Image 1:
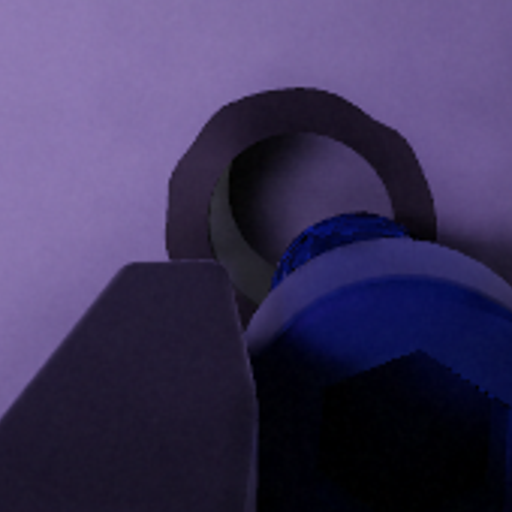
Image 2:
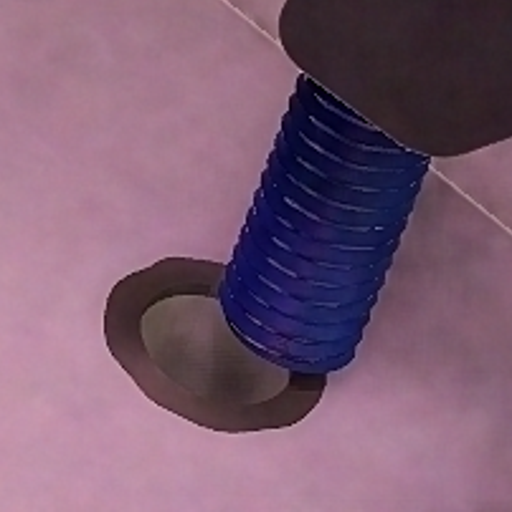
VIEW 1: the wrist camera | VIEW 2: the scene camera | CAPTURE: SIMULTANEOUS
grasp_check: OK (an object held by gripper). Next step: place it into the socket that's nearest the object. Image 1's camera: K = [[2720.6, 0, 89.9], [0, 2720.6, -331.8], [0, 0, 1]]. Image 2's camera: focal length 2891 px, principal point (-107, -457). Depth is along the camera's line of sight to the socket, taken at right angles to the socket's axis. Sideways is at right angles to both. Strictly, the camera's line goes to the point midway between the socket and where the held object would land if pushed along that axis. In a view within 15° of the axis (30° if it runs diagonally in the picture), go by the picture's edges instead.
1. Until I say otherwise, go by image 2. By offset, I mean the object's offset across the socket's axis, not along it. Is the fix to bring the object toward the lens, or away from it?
Toward the lens, 2.8 mm.
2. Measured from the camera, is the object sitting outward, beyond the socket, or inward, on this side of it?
Outward
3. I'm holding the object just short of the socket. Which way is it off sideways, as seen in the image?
Right.
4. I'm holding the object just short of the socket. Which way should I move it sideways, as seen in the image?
Left.
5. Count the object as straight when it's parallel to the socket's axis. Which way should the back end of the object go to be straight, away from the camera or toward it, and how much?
Toward the camera, 6 degrees.
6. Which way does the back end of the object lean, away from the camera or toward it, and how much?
Away from the camera, 6 degrees.
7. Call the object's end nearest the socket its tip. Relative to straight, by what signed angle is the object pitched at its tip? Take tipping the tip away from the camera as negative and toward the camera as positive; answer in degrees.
+6°
